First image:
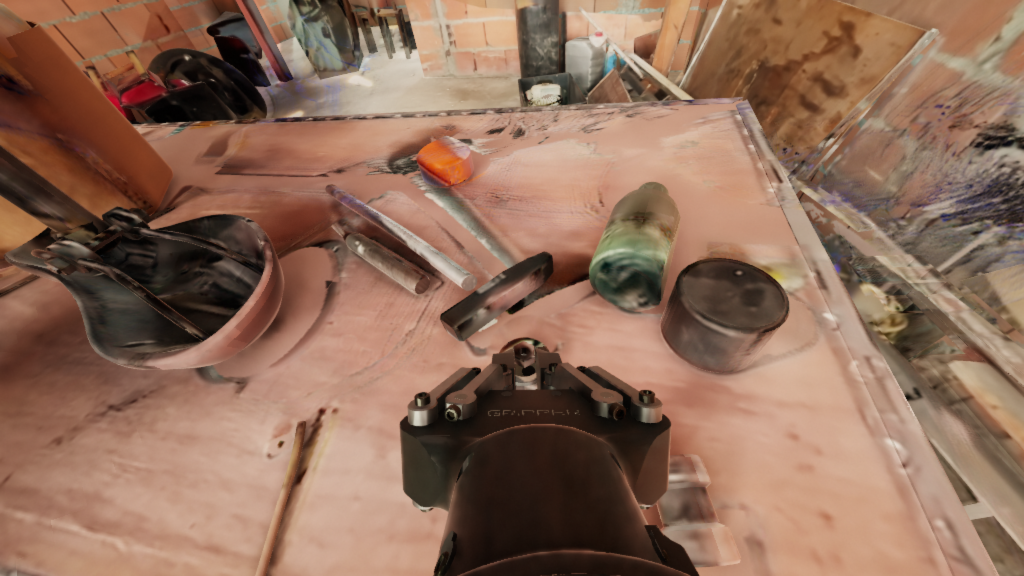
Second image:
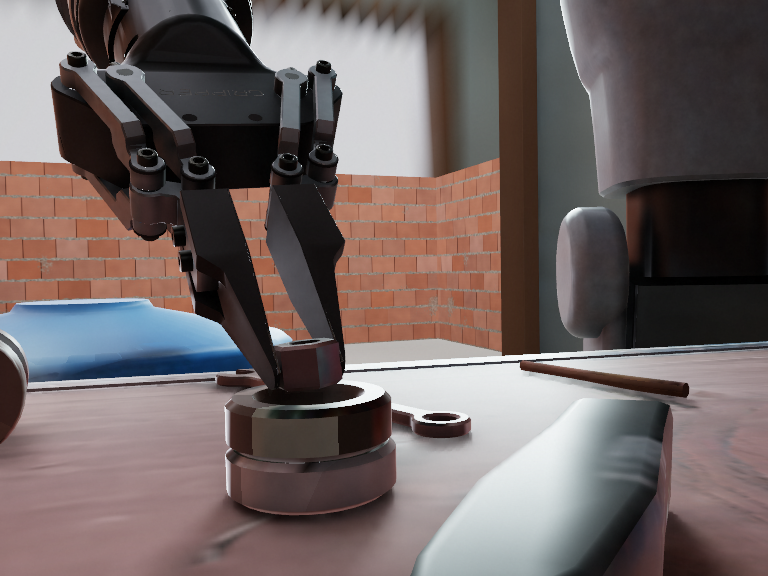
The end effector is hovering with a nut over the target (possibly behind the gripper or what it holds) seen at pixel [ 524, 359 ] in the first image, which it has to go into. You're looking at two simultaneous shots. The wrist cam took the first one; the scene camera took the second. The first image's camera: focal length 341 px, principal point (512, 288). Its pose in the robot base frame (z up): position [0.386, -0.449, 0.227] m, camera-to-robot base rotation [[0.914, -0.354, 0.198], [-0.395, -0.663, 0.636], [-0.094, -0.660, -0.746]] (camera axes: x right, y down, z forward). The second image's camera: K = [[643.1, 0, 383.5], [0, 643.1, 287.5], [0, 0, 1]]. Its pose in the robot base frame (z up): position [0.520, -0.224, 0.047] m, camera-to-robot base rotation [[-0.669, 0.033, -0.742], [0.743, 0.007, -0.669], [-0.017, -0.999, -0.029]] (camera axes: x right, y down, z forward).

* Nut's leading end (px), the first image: (523, 358)
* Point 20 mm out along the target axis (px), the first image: (521, 343)
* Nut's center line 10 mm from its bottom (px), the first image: (523, 350)
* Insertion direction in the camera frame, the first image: [0.09, 0.66, 0.75]
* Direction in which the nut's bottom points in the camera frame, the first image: [0.01, 0.63, 0.77]
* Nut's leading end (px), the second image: (309, 385)
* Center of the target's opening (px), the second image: (308, 393)
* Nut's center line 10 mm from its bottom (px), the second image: (304, 342)
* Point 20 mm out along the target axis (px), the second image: (307, 307)
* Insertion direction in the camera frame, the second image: [0.02, 1.00, 0.03]
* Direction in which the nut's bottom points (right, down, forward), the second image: [0.11, 0.99, 0.03]
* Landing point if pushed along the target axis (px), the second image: (309, 393)
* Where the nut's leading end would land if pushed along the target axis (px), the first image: (523, 359)
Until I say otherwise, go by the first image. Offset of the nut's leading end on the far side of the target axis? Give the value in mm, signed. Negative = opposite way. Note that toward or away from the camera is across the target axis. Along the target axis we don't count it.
0.0
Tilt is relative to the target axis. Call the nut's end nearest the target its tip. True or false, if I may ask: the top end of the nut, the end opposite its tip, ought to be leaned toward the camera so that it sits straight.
False
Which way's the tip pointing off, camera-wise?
Away from the camera.
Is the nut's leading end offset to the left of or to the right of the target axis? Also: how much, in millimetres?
Left, 0.1 mm
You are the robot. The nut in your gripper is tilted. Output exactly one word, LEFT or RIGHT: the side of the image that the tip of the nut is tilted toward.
LEFT
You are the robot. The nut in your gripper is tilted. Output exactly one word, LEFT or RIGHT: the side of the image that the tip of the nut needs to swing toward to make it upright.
RIGHT
